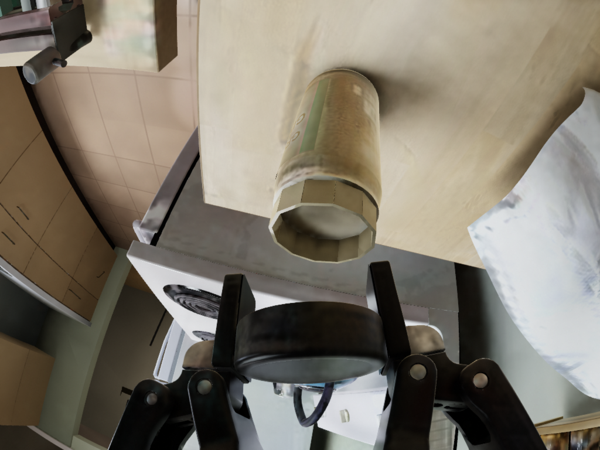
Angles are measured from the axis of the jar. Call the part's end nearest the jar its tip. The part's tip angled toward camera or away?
away
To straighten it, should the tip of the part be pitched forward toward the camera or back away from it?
The tip should be pitched forward toward the camera.
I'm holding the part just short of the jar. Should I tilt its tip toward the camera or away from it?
Toward the camera.
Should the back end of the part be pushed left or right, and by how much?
Left, 10°
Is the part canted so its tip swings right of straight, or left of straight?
Left
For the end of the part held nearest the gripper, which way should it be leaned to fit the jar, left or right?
left
